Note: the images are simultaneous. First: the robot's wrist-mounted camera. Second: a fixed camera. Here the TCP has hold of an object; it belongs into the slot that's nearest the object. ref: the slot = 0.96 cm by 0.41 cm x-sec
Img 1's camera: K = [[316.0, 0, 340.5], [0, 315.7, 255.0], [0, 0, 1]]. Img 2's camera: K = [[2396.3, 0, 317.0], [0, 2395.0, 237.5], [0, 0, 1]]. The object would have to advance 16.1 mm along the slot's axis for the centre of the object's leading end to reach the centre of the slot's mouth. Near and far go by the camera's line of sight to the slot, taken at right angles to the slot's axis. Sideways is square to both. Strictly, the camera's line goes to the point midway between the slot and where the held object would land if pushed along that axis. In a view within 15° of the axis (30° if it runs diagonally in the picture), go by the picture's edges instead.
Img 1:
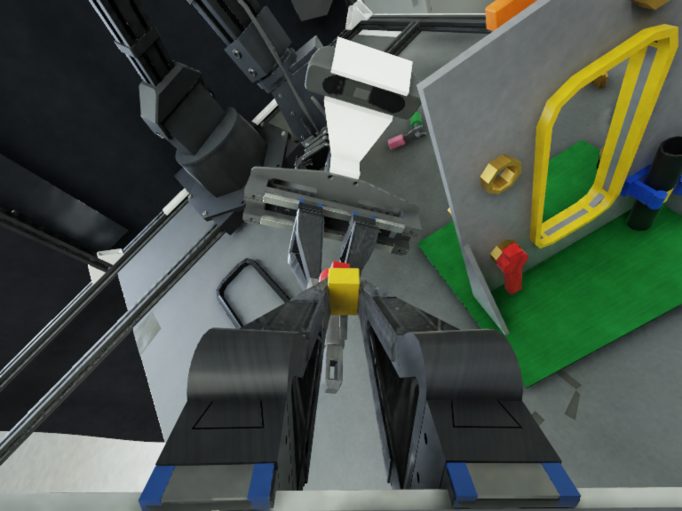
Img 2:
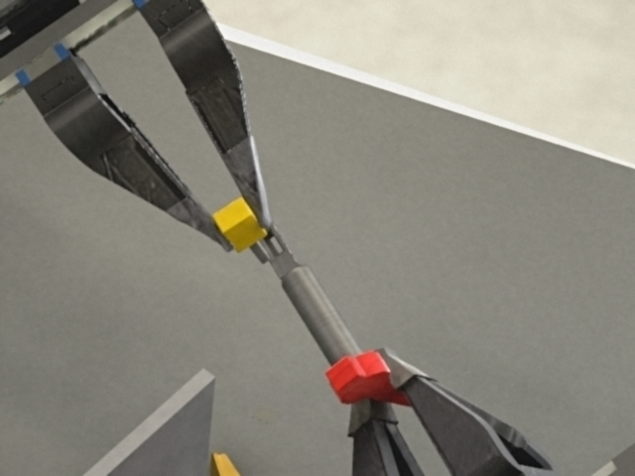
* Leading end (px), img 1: [343, 336]
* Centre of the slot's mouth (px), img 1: [334, 368]
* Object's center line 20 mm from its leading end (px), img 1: [343, 314]
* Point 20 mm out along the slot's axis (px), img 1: [345, 351]
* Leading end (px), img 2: [264, 258]
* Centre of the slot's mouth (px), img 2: [271, 243]
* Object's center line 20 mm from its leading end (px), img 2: [251, 240]
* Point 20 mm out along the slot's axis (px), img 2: [246, 235]
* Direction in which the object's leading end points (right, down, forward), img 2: [0.20, 0.31, 0.93]
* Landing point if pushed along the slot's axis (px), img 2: [283, 264]
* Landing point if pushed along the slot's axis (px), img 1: [335, 351]
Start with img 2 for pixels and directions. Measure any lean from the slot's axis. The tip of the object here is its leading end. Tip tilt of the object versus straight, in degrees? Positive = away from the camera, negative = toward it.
+9°
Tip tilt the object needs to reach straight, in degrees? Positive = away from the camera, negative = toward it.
-9°
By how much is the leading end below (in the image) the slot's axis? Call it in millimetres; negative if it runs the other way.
5.8
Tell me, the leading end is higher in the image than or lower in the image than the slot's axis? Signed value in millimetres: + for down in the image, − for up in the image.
5.8
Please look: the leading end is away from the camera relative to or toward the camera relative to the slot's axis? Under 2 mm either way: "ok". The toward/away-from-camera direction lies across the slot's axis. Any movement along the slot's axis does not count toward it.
Toward
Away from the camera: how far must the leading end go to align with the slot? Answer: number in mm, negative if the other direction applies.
7.4
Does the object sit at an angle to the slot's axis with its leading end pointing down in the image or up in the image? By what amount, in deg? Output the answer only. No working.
13° down
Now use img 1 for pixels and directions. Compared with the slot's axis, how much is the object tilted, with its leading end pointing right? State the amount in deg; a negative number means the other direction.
13
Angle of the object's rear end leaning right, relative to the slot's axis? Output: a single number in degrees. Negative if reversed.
-13
